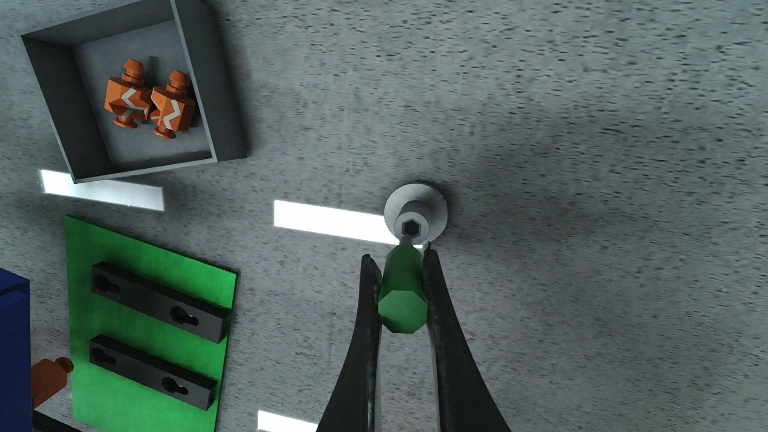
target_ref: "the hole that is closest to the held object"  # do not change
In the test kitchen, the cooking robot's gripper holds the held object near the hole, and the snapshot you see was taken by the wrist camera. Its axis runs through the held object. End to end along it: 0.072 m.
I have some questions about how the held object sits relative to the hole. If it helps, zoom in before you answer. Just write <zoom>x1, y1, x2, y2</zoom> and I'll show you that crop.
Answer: <zoom>350, 180, 450, 280</zoom>
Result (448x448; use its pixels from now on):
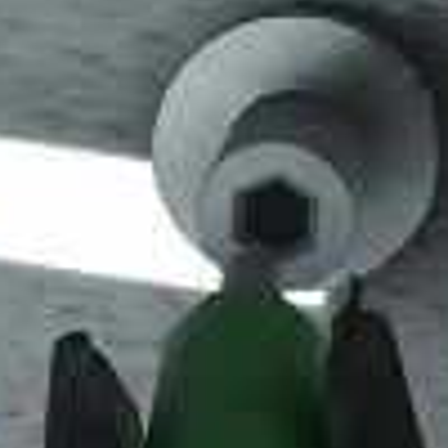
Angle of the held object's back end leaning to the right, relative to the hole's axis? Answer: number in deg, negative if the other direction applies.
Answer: 5
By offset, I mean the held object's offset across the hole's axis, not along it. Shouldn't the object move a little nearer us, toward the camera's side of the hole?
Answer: No
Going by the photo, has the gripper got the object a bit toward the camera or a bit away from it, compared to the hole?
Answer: A bit toward the camera, 1.5 mm.
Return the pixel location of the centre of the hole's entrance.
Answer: (275, 219)
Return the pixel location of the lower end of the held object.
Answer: (251, 259)
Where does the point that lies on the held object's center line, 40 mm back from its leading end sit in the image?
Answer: (244, 401)
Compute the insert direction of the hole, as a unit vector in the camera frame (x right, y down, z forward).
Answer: [0.17, -0.25, 0.95]
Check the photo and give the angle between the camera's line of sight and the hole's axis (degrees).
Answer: 18°
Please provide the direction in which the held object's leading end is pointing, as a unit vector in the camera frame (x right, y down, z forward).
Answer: [0.08, -0.27, 0.96]
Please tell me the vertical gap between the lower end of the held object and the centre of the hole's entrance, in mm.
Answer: 22.5 mm
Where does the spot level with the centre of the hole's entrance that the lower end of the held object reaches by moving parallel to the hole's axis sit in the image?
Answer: (267, 206)
